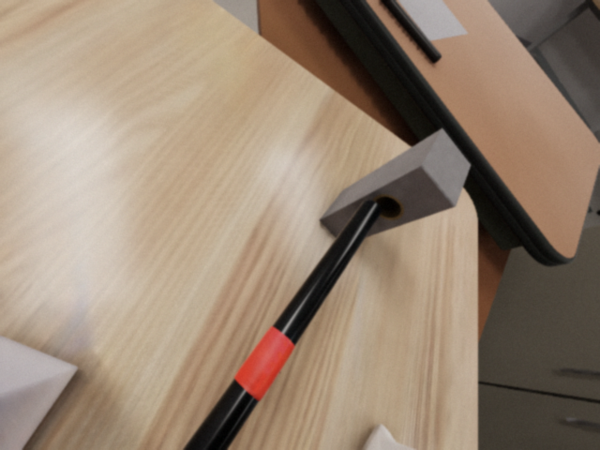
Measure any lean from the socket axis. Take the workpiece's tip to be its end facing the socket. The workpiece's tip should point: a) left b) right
a
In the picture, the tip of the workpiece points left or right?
right
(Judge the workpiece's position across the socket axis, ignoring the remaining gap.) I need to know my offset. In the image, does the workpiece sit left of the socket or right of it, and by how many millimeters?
Left of it, 6.9 mm
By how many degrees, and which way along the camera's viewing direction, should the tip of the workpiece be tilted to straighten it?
3° away from the camera
